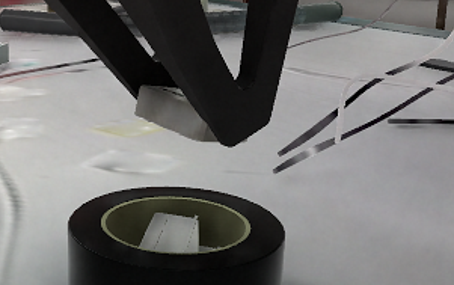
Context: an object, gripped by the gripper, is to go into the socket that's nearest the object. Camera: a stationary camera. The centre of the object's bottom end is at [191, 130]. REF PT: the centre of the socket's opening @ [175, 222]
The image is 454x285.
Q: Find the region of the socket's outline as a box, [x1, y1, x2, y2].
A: [105, 197, 246, 252]
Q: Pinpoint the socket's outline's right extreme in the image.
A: [246, 225]
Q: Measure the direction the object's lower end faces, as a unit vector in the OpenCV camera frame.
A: [-0.19, 0.97, 0.17]
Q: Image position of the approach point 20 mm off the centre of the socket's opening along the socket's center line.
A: [177, 150]
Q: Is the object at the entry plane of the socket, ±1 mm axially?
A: No
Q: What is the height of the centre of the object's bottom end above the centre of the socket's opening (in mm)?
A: 25 mm
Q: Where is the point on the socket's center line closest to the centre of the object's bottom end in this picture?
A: [177, 132]
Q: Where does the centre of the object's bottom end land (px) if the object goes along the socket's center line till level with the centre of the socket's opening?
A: [188, 219]
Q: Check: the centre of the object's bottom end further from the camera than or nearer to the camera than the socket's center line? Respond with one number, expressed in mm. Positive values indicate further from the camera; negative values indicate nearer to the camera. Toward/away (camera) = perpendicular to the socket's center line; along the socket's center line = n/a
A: +3
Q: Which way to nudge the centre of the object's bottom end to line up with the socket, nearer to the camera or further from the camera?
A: Nearer
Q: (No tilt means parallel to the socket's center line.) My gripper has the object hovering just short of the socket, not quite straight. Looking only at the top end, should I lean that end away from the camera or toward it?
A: Toward the camera.
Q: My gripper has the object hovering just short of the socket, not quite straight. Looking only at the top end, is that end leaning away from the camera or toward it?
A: Away from the camera.
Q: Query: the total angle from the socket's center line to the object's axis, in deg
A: 12°
